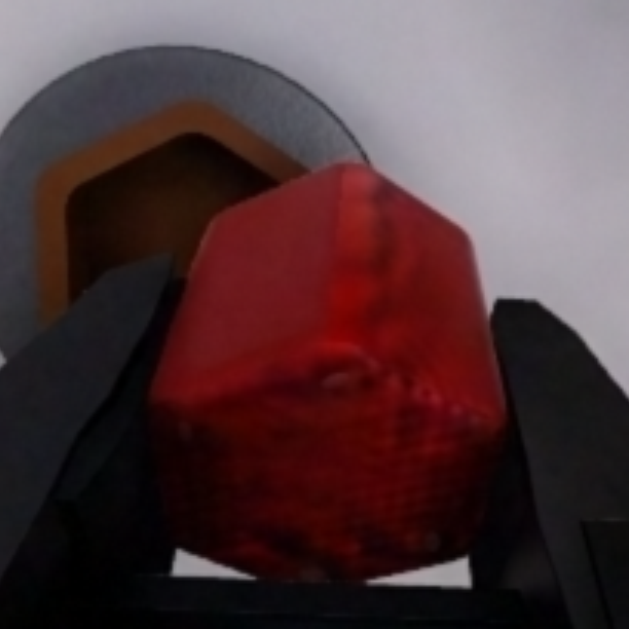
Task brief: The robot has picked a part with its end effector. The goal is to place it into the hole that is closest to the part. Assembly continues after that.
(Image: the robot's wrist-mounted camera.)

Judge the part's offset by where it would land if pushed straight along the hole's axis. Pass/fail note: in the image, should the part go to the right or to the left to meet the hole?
To the left
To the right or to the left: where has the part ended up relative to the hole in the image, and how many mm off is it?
To the right, 25 mm
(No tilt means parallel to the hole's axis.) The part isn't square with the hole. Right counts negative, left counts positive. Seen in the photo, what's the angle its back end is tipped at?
7°
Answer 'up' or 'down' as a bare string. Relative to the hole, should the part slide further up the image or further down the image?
up
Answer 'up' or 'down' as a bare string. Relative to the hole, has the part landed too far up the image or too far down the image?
down
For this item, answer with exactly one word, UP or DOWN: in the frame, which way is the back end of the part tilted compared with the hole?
DOWN
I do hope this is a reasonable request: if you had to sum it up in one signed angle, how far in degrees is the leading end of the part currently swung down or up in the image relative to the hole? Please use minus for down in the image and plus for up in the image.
+26°
